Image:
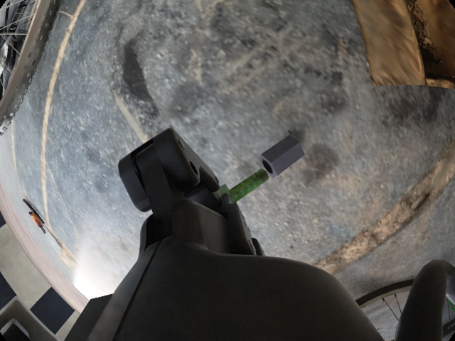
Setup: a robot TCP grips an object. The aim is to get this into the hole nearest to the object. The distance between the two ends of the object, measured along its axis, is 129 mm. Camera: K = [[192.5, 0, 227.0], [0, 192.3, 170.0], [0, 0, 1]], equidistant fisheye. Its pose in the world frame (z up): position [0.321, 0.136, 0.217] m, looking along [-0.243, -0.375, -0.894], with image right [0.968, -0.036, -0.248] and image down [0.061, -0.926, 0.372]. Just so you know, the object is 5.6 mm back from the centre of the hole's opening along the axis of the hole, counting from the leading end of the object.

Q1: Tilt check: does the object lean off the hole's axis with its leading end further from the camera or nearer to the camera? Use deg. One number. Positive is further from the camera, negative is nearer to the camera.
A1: +6
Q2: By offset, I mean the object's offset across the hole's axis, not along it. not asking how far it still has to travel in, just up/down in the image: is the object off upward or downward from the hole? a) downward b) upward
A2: a
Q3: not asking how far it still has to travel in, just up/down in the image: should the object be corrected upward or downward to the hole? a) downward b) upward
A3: b
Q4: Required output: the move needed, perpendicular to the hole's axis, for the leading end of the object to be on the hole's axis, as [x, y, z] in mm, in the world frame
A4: [-2.6, 3.0, -1.1]
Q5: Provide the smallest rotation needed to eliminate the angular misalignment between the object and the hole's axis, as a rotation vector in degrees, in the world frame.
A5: [4, -4, 2]
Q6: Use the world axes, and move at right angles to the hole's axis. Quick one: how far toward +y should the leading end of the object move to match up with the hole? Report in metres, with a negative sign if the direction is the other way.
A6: +0.003
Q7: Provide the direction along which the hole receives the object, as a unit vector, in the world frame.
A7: [0.73, 0.43, -0.54]
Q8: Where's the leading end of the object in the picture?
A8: (265, 173)
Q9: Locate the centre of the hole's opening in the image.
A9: (267, 166)
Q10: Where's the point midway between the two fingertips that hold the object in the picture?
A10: (221, 202)
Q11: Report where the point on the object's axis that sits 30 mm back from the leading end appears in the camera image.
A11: (239, 191)
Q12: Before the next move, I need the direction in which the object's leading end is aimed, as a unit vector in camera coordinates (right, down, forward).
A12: [0.82, -0.52, 0.24]
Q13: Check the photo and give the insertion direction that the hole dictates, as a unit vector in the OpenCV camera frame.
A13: [0.82, -0.55, 0.15]
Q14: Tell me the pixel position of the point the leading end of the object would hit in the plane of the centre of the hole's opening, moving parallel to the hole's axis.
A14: (269, 170)
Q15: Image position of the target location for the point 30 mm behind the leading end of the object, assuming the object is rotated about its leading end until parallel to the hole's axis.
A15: (239, 192)
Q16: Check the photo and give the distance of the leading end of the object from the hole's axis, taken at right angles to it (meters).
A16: 0.004 m
